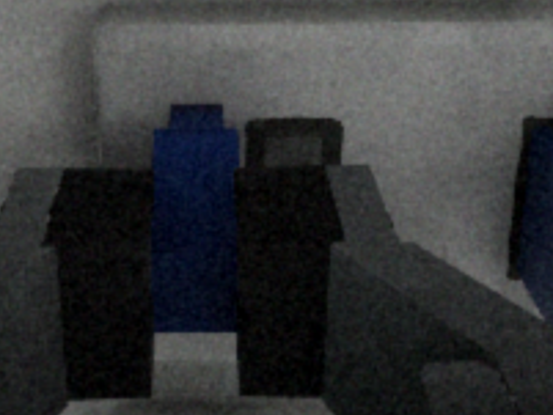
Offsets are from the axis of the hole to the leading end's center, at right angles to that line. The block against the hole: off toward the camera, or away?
toward the camera
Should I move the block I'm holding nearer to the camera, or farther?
I should move it farther.
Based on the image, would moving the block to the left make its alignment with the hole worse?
Yes
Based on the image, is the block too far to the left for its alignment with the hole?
Yes
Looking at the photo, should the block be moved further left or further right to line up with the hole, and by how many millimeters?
Further right, 12.3 mm
